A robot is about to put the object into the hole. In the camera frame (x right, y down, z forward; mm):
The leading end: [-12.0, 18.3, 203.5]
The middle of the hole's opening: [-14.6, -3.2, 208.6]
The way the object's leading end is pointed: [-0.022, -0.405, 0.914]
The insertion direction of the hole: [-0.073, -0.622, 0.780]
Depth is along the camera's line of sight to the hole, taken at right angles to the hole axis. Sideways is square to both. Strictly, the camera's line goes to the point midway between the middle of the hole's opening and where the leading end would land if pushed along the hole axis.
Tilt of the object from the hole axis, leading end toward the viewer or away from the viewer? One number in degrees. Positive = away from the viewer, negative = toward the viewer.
15

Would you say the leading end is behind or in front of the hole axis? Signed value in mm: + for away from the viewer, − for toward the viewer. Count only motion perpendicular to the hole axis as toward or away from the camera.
13.7

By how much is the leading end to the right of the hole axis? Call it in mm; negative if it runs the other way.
1.5

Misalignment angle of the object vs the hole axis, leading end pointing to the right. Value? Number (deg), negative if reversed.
3
